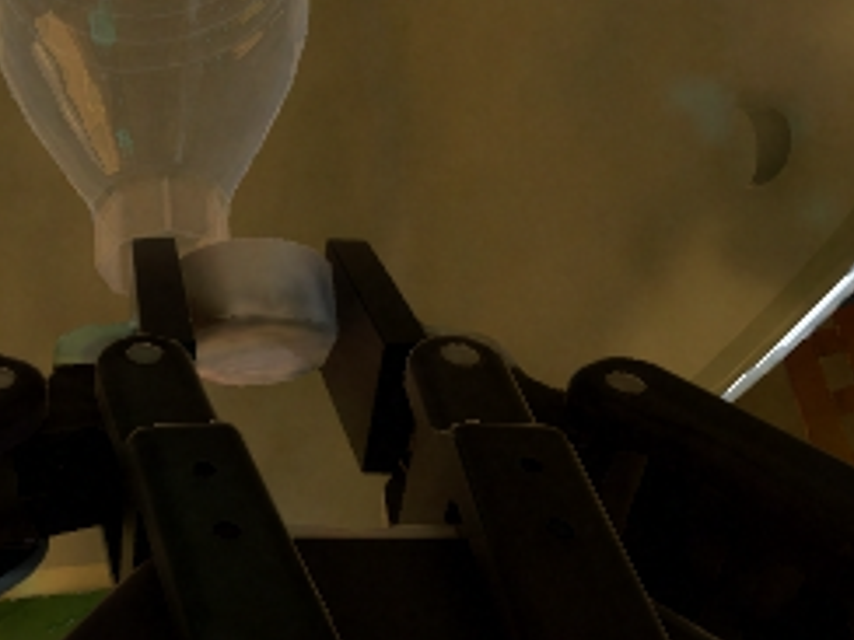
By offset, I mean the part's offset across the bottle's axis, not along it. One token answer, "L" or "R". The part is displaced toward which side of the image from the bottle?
R
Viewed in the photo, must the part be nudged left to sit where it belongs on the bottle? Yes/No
Yes
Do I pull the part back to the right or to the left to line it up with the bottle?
left
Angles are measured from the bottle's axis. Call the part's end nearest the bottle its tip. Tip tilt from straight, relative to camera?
4° toward the camera.
